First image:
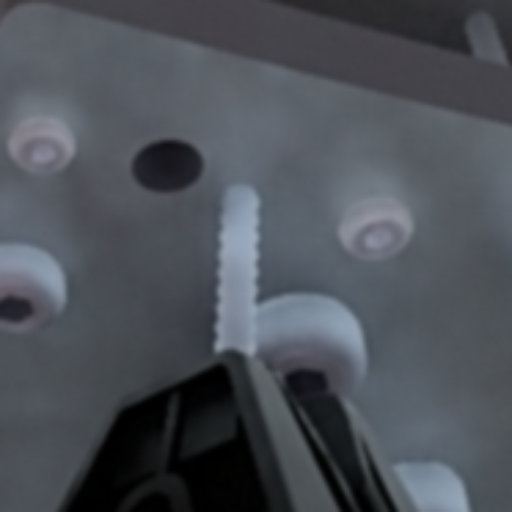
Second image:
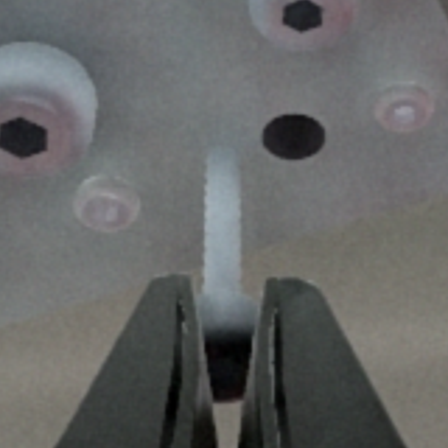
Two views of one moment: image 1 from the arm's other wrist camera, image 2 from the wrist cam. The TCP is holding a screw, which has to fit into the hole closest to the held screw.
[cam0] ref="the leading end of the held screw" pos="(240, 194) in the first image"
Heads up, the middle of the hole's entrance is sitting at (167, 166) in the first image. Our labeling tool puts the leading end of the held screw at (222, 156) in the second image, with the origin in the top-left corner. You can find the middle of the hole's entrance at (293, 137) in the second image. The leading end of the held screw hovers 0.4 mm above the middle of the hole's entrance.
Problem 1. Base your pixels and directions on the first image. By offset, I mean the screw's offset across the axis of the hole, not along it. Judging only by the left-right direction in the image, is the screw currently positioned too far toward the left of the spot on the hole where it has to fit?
No
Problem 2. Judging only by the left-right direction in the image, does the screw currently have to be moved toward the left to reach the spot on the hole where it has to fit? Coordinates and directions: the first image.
Yes
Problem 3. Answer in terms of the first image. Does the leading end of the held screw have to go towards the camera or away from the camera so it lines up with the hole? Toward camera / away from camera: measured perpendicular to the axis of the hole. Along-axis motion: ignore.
towards
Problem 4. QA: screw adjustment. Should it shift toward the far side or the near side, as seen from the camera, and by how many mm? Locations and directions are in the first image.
Near side, 4.1 mm
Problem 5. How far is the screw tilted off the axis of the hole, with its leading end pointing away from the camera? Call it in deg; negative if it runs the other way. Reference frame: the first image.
-5
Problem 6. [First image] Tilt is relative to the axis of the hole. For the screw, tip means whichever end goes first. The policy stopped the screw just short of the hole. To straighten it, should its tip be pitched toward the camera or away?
Its tip should be pitched away from the camera.
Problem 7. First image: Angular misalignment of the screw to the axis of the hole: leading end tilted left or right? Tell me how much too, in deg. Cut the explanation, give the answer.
right, 7°
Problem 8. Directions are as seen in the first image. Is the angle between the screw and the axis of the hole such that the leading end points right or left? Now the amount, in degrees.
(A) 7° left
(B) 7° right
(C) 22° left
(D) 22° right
B
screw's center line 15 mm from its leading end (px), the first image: (235, 334)
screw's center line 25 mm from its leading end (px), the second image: (221, 349)
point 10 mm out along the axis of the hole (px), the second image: (297, 216)
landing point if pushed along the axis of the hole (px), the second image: (222, 153)
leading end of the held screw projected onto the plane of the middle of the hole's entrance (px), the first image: (240, 191)
